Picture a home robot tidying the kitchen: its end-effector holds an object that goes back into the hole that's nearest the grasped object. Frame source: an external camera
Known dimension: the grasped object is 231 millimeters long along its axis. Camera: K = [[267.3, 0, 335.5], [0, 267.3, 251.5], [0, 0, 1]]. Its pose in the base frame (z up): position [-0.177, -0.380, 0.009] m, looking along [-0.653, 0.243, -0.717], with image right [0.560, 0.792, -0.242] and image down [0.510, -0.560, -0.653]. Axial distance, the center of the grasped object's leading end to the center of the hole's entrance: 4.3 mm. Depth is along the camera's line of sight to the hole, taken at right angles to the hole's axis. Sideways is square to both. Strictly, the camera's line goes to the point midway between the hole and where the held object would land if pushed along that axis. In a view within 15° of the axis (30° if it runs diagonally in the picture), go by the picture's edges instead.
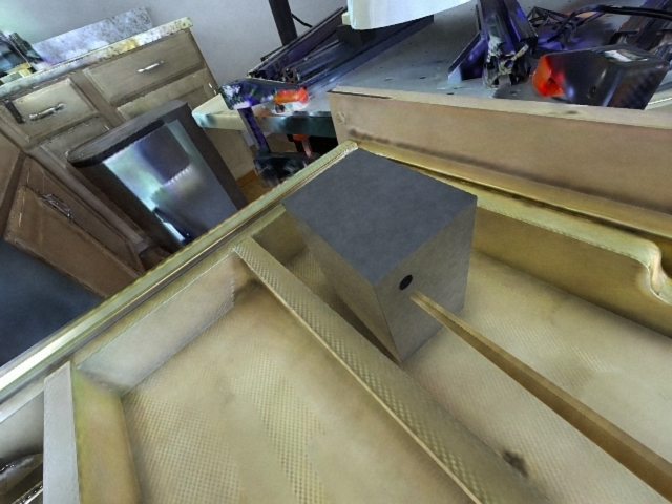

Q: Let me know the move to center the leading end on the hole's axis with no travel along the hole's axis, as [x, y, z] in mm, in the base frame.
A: [0.0, 1.5, -0.3]
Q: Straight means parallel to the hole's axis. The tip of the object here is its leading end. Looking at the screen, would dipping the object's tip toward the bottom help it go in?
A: No
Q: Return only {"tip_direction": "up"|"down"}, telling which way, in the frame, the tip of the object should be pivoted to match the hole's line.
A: {"tip_direction": "up"}
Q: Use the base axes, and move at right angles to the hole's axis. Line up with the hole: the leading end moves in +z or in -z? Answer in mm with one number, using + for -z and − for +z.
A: 0.3
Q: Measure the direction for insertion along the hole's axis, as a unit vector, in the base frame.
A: [-1.00, 0.00, 0.00]
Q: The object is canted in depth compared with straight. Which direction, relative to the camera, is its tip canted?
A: Toward the camera
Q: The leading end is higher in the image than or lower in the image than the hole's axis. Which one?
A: lower
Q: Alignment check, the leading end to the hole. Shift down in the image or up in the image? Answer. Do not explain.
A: up
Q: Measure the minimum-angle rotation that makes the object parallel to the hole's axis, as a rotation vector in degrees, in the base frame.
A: [0, -1, -4]
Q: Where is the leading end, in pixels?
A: (413, 294)
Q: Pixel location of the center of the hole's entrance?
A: (405, 282)
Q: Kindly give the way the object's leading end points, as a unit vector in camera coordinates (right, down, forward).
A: [-0.61, -0.48, 0.62]
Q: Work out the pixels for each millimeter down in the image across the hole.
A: 3.4
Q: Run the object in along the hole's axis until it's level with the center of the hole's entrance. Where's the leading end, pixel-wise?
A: (402, 284)
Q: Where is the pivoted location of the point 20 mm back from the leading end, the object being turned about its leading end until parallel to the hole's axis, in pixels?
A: (477, 346)
